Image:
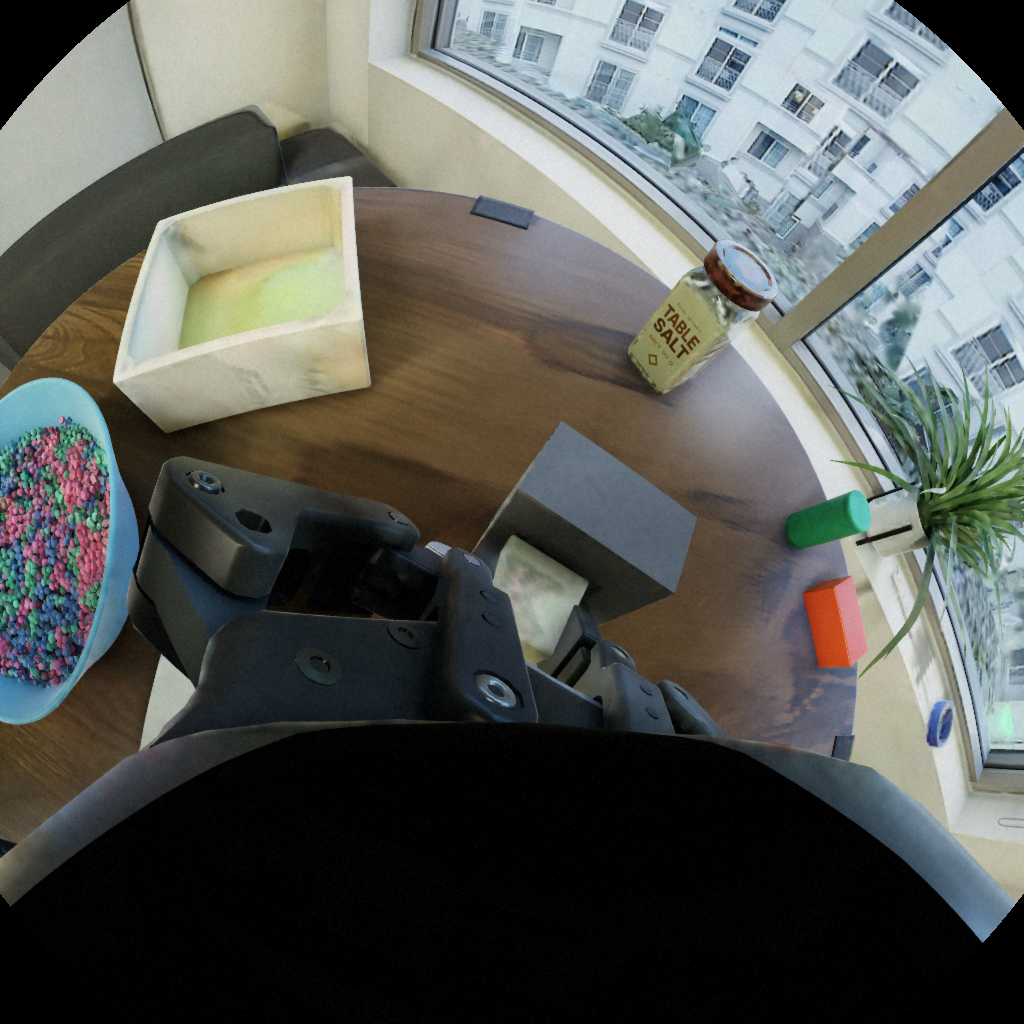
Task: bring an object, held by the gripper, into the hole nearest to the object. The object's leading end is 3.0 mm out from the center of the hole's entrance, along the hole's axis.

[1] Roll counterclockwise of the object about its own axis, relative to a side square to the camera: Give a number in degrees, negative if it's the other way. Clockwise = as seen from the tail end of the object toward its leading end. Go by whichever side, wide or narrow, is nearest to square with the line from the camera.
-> -6
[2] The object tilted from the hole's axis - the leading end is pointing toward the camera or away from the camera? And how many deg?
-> away, 4°
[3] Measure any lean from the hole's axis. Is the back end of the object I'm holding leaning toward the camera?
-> Yes.
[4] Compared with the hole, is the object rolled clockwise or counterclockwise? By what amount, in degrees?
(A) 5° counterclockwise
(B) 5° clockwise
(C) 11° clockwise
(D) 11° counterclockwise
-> A
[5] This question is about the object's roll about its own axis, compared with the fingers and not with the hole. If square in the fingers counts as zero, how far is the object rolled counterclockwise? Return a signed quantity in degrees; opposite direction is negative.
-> 5
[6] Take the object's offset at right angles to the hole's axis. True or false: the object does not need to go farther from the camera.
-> False
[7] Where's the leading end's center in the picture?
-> (536, 575)
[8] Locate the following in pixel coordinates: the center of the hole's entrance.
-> (541, 576)
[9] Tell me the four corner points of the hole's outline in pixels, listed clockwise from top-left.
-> (517, 531), (604, 588), (560, 611), (487, 565)
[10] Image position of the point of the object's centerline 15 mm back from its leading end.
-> (517, 609)
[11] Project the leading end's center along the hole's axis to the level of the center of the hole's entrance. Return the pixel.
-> (540, 568)
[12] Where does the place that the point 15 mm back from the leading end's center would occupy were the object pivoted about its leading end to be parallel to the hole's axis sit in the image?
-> (517, 610)
